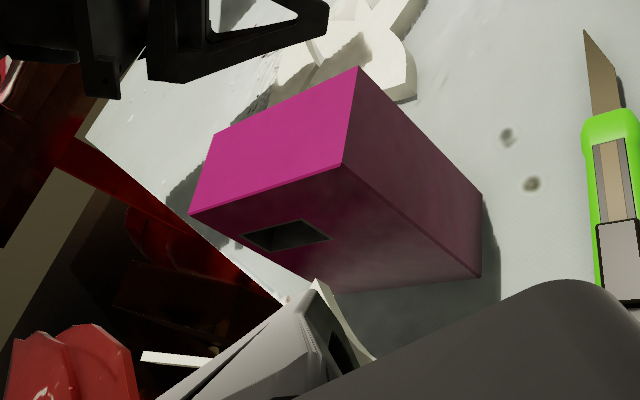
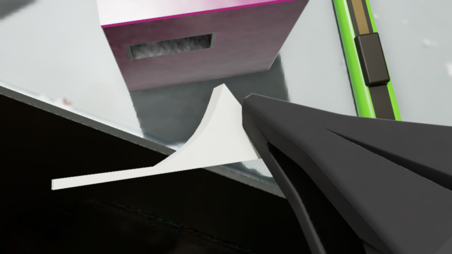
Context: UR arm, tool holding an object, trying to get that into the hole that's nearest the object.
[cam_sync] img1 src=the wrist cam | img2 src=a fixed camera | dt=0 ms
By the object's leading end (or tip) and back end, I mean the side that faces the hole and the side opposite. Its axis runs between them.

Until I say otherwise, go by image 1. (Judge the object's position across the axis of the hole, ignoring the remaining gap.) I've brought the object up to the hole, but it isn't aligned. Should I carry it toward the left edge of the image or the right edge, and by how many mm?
The left edge, 14 mm

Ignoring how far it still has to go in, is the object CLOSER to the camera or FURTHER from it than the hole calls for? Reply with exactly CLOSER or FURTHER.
CLOSER

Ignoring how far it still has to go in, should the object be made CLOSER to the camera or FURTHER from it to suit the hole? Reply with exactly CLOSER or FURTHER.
FURTHER

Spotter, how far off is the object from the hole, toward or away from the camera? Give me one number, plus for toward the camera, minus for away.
+6 mm

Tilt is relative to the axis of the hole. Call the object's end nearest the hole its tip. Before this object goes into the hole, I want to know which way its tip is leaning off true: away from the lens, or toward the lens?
Toward the lens

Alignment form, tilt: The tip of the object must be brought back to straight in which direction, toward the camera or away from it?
The tip must be brought back 6.1° away from the camera.

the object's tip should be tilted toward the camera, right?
no

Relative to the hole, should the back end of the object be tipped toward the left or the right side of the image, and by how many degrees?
Toward the left side, 3.3 degrees
